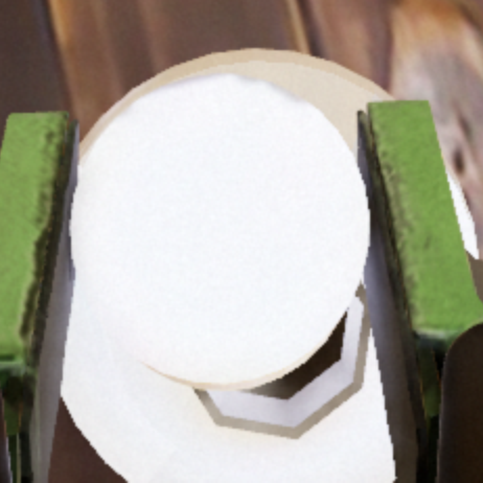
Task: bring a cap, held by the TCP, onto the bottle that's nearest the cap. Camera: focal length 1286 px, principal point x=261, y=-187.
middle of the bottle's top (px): x=272, y=329
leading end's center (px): x=223, y=244
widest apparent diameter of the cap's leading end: 279 px
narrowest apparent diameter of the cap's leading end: 266 px
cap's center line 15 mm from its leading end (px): x=220, y=225
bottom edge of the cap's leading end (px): x=222, y=391
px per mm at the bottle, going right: 7.6
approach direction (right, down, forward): [-0.03, 0.24, 0.97]
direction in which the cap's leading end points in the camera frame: [0.00, 0.45, 0.90]
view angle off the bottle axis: 8°
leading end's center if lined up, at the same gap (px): x=277, y=347
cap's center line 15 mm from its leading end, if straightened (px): x=224, y=256
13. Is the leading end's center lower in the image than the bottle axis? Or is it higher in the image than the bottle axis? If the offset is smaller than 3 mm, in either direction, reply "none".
higher
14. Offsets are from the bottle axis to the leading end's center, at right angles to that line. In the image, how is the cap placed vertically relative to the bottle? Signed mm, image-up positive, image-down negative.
+12 mm
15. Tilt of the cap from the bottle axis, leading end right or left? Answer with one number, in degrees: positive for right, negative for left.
2
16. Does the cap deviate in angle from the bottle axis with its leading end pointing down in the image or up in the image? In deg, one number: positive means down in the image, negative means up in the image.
13
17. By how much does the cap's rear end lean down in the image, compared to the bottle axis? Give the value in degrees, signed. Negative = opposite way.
-13
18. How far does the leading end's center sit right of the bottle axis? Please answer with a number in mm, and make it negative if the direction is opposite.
-7
